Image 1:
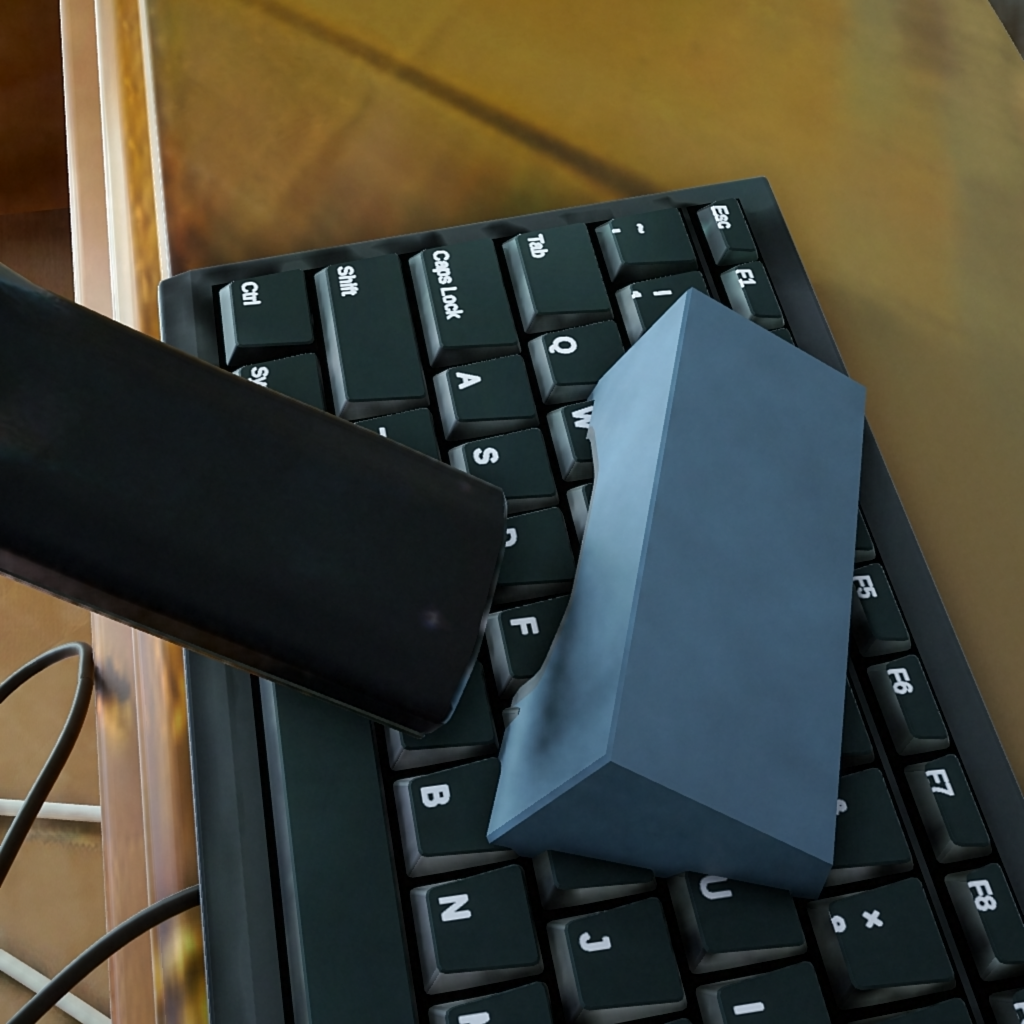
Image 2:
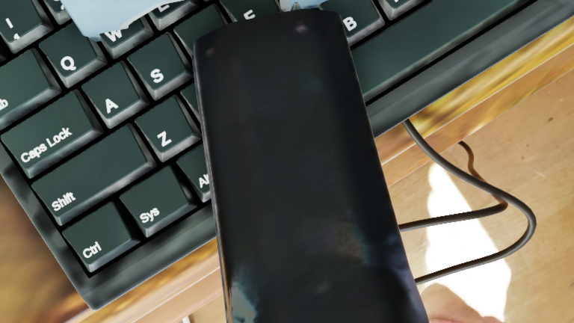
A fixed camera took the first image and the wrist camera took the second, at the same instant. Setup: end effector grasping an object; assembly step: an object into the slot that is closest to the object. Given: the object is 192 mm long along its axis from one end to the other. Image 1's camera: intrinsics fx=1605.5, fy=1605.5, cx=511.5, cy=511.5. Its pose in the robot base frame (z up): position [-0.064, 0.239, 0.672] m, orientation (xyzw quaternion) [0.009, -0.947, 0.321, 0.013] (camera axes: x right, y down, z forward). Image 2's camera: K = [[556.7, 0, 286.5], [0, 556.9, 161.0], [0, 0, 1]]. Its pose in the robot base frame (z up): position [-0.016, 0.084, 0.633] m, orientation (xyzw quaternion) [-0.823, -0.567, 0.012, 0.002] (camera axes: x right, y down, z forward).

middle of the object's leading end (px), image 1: [484, 602]
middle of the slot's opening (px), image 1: [558, 547]
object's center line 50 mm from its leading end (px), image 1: [203, 477]
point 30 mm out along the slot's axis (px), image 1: [410, 472]
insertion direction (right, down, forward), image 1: [0.85, 0.44, 0.28]
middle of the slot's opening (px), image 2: [200, 17]
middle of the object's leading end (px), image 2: [262, 25]
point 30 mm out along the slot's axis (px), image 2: [206, 87]
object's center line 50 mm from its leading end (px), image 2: [286, 161]
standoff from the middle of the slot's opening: 13 mm
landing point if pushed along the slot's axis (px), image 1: [549, 634]

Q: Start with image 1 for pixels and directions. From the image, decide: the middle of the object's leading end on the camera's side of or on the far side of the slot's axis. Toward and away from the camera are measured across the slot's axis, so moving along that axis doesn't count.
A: camera's side

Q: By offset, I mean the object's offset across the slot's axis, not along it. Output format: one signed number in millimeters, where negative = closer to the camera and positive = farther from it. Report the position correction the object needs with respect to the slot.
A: 16

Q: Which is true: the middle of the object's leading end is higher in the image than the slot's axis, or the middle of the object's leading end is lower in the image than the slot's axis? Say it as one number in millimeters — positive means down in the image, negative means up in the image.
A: 14

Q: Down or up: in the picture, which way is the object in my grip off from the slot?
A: down

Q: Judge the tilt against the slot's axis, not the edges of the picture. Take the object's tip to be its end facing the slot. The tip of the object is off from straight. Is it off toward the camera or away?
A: toward

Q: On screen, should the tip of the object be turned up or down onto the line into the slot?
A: down

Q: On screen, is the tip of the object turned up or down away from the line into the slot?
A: up
